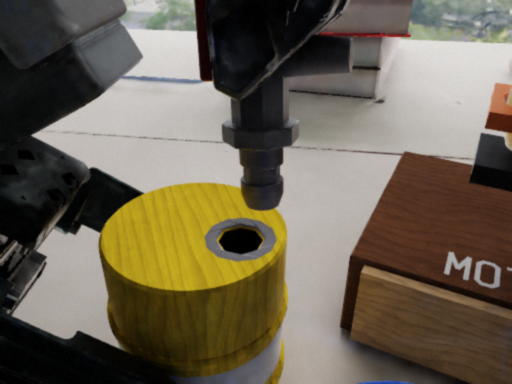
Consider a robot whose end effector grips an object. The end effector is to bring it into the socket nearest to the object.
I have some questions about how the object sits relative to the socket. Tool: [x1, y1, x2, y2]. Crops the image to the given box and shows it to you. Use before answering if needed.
[80, 0, 390, 310]
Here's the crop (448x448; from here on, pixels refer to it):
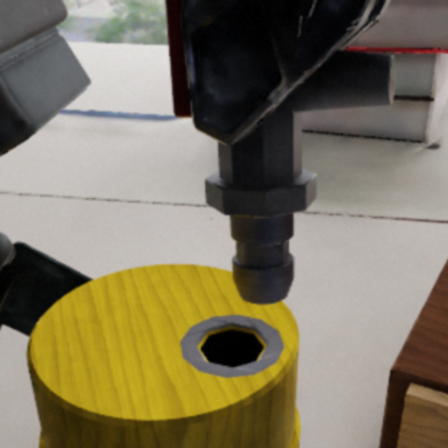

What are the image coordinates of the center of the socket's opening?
(232, 344)

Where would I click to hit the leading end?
(263, 295)

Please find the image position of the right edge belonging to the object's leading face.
(290, 294)

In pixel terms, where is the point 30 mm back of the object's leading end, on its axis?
(259, 142)

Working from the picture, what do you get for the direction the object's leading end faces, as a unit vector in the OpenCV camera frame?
[0.03, 0.92, 0.39]

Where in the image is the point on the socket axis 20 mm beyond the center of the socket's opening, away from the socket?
(231, 265)

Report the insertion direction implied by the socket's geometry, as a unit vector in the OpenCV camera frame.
[-0.01, 0.85, 0.53]

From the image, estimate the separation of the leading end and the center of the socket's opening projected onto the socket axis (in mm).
16.7 mm

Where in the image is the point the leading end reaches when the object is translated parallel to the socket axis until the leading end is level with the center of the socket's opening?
(262, 361)

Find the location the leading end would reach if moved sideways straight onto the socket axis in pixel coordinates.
(231, 279)

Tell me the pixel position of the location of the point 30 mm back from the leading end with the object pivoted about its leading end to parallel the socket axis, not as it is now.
(266, 150)

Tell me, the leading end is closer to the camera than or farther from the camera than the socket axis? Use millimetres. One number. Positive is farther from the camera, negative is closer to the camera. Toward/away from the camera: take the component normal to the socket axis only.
-6.0

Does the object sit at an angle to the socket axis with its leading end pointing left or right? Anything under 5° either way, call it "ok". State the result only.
ok

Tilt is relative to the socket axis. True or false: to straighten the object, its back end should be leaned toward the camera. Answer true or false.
true

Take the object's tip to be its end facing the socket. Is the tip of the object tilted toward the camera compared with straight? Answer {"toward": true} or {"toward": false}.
{"toward": true}
